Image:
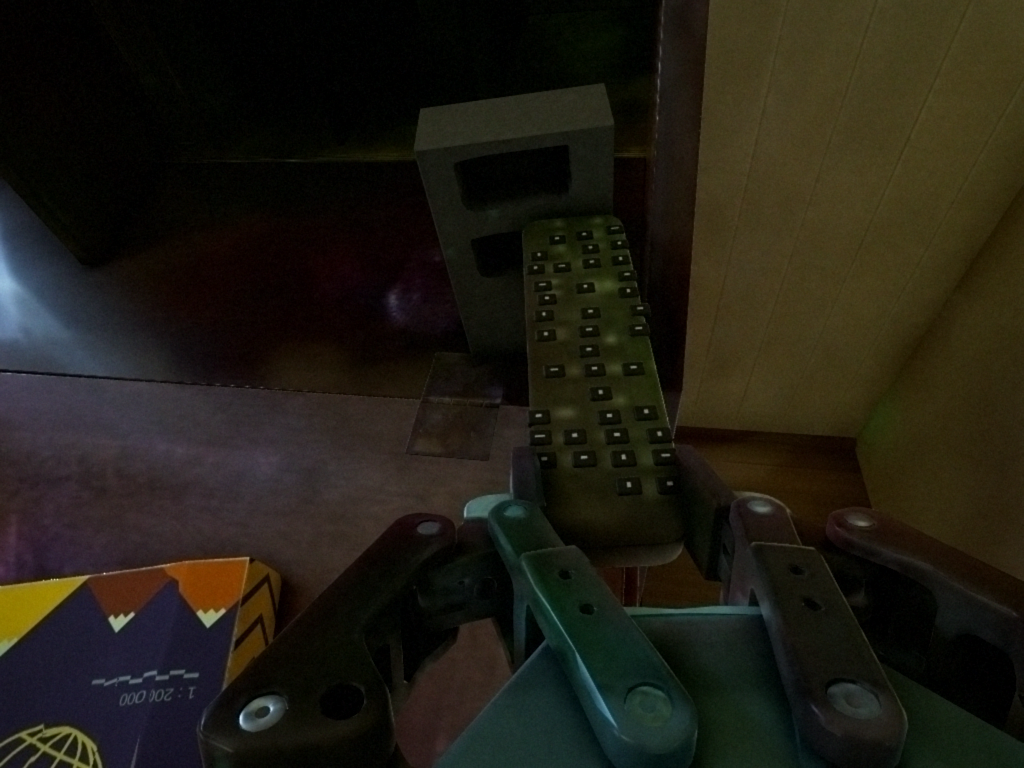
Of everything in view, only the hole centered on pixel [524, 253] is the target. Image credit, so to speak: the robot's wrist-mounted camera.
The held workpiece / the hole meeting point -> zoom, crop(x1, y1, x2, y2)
crop(320, 130, 830, 640)
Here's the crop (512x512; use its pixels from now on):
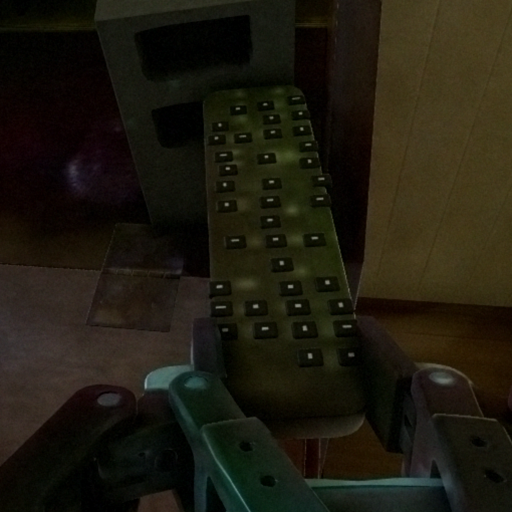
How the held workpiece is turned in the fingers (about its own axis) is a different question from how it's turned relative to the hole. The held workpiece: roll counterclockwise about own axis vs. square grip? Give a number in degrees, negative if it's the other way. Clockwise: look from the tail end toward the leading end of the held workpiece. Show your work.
Across its leading end, its midline runs from (211, 107) to (292, 100)
Square in the fingers, that would run from (211, 103) to (292, 104)
So it's rolled about 7° counterclockwise
Final answer: 7
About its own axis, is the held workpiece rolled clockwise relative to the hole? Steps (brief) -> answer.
Across its leading end, its midline runs from (211, 107) to (292, 100)
Matched to the hole, that would run from (211, 108) to (292, 99)
So it's rolled about 2° clockwise
Final answer: Yes
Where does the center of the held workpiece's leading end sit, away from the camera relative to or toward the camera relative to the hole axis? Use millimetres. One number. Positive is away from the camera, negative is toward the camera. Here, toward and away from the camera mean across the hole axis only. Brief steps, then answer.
Leading end at (251, 104), hole at (205, 123)
Gap along the axis ≈ 2.1 mm
Pushed straight in, it lands at (251, 101)
Its miss has a component of 17.3 px toward the camera
Scale that way ≈ 1.86 px/mm
Offset = 17.3 / 1.86 = 9.3 mm
Final answer: -9.3
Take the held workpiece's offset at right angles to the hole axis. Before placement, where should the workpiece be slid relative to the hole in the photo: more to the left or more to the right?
It should be slid more to the left.
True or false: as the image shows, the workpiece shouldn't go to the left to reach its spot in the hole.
False
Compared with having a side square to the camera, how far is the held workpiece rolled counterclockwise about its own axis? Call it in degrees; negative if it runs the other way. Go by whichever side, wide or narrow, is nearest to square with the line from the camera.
-5
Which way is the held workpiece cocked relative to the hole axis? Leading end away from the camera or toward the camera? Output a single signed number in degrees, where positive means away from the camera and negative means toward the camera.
1
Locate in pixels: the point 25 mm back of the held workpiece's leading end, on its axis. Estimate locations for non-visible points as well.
(257, 142)
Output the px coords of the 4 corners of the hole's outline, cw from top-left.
(150, 107), (255, 94), (257, 138), (159, 149)
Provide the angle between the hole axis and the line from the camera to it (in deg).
39
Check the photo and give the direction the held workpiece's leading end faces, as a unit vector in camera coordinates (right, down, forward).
[-0.02, -0.78, 0.63]
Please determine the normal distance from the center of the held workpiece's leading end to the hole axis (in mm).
22.7
